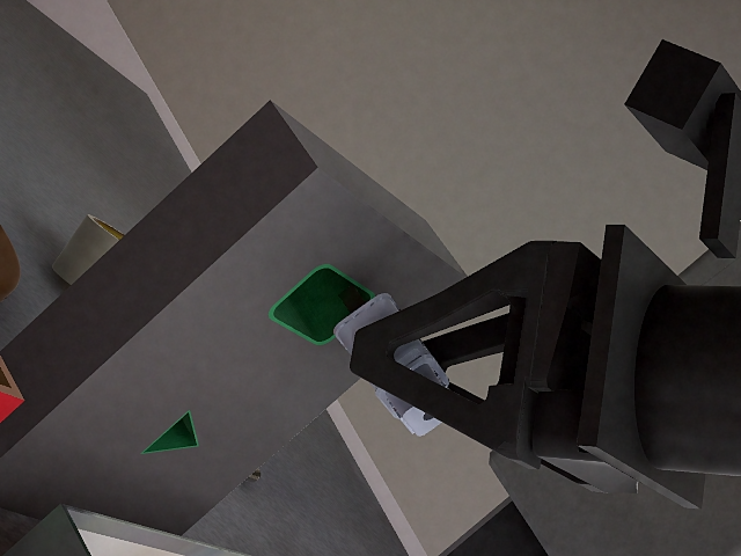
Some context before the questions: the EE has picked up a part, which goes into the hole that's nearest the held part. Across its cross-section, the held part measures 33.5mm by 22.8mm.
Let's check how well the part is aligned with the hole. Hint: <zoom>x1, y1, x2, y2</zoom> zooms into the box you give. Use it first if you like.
<zoom>190, 130, 460, 400</zoom>
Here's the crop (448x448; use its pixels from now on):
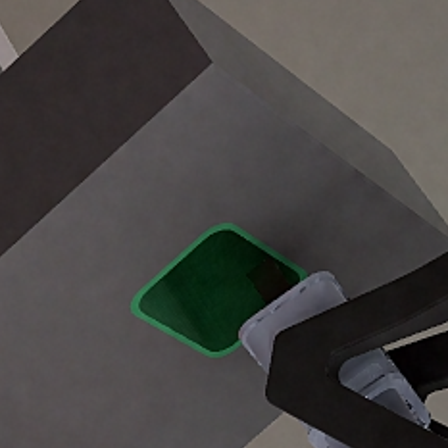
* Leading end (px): [268, 279]
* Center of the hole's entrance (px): [221, 292]
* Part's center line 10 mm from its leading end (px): [291, 312]
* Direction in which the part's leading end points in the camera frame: [-0.49, -0.69, 0.54]
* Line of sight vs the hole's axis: 56°
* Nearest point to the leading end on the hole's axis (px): [230, 306]
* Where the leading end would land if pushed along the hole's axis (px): [259, 265]
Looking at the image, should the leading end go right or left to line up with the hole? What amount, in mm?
Left, 9.8 mm
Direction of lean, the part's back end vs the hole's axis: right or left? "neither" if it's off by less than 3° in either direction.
neither
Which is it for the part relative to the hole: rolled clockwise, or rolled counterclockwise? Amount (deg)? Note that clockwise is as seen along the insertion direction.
Clockwise, 11°
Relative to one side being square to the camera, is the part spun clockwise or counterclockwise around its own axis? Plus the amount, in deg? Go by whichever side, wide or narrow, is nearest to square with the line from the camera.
Counterclockwise, 2°
